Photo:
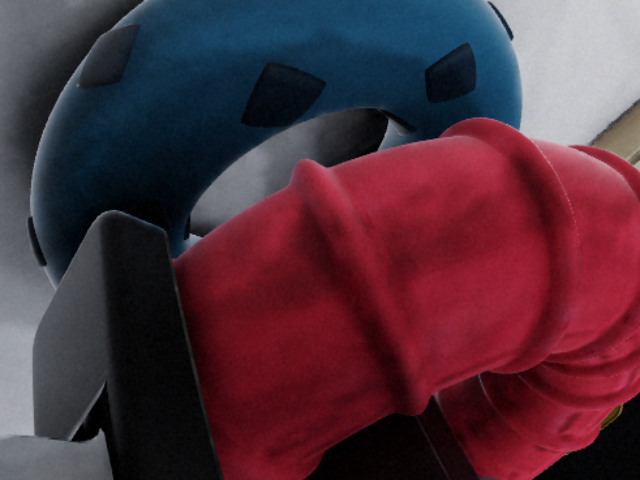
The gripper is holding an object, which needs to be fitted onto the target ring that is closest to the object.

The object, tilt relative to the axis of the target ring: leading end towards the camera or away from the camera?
away
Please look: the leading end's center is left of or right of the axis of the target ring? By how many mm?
left, 3.4 mm
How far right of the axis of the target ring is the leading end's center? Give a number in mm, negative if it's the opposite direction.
-3.4
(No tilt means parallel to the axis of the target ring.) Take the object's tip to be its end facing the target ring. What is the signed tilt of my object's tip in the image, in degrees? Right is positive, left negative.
2°
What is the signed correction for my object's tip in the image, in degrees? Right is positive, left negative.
-2°
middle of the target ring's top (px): (329, 245)
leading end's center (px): (359, 339)
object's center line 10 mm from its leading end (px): (384, 388)
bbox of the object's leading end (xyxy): [103, 130, 570, 464]
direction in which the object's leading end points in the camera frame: [-0.35, -0.65, 0.67]
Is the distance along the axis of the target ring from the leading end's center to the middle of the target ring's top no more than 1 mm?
no
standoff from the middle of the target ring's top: 17.9 mm
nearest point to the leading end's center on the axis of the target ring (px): (377, 327)
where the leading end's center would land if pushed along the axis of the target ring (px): (313, 256)
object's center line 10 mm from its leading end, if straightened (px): (388, 390)
